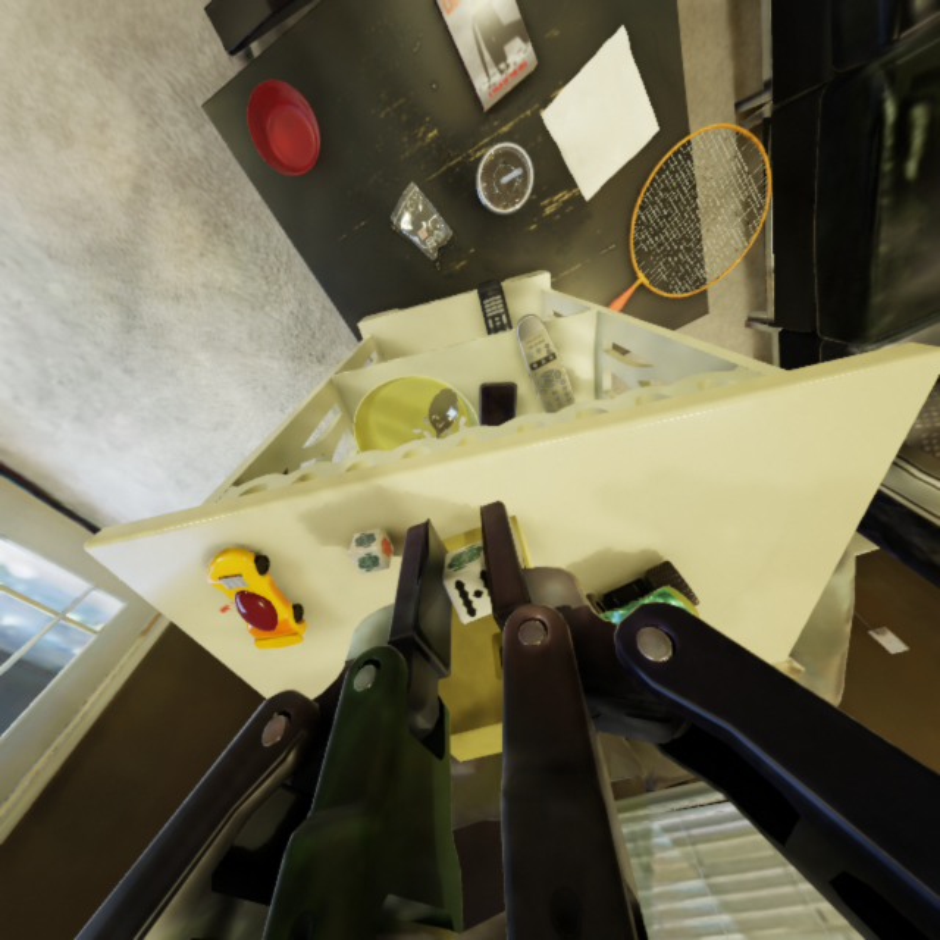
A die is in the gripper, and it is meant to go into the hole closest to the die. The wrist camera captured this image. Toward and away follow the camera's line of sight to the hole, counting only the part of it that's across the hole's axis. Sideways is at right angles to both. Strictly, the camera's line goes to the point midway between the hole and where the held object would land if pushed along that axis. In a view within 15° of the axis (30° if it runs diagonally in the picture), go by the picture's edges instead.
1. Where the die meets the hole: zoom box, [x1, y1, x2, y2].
[400, 530, 590, 720]
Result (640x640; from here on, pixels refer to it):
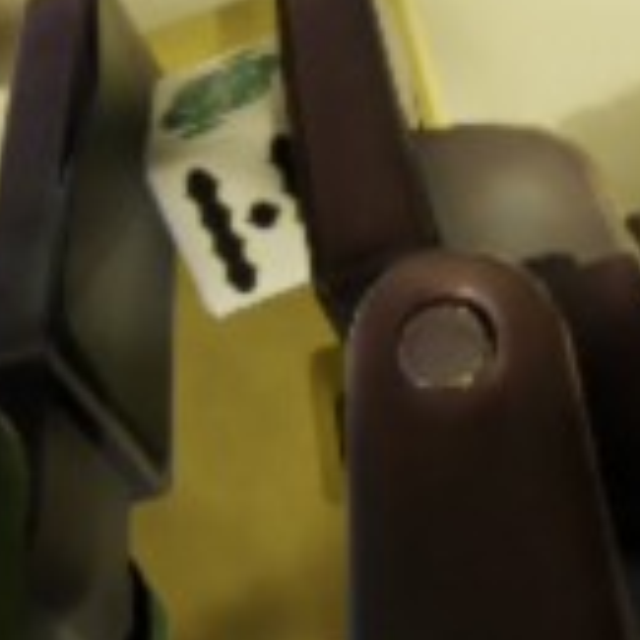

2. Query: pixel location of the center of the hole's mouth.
(387, 405)

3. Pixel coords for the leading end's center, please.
(286, 237)

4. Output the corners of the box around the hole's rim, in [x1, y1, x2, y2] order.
[305, 311, 481, 509]

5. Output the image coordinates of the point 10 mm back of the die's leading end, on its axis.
(247, 145)

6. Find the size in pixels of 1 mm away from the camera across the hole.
9.1

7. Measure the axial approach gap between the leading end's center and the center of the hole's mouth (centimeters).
3.17 cm

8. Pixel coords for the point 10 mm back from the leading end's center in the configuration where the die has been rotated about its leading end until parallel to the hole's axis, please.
(247, 171)

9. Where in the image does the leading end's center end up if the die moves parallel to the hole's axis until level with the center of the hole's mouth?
(386, 408)

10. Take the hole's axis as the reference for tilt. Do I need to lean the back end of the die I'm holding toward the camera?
Yes.

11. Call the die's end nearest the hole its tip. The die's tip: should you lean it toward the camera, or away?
away

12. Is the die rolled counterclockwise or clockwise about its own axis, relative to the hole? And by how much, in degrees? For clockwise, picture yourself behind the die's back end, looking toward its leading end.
counterclockwise, 8 degrees

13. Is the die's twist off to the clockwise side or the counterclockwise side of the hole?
counterclockwise

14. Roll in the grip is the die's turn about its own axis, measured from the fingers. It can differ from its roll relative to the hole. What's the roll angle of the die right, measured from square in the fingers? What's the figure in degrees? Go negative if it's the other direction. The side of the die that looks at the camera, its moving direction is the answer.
9
